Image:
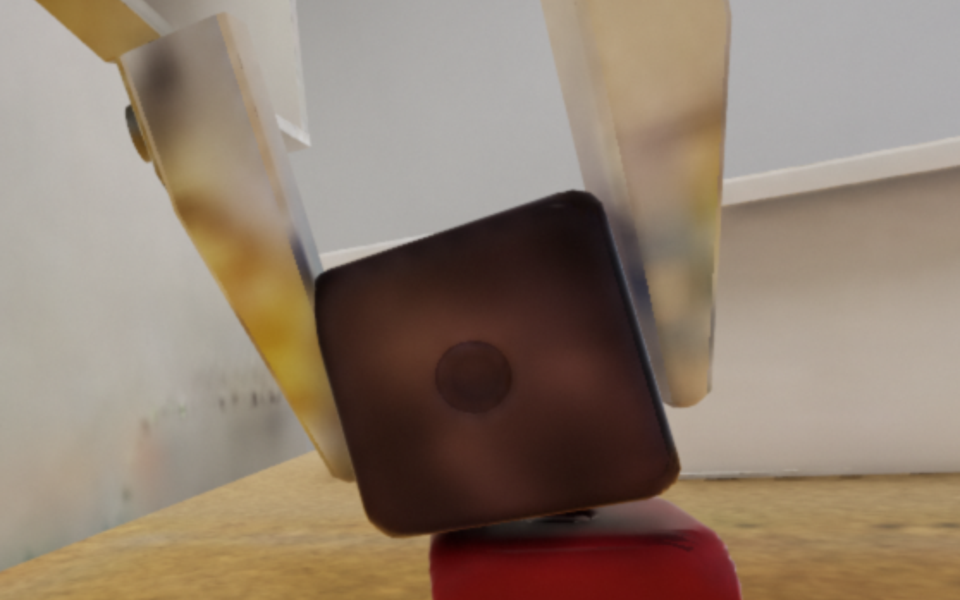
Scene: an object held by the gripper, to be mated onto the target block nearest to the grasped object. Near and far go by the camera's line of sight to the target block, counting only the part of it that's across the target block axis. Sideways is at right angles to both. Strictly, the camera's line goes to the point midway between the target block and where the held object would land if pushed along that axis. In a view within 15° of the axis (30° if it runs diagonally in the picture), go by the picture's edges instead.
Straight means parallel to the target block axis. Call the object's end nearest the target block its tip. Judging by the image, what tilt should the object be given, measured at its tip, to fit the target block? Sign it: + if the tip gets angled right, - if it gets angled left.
-9°
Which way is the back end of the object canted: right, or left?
It's canted left.
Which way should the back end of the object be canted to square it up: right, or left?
It should be canted right.
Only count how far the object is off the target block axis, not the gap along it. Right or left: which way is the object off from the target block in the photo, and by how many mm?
Left, 3 mm
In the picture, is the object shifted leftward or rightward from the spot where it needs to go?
It's shifted leftward.
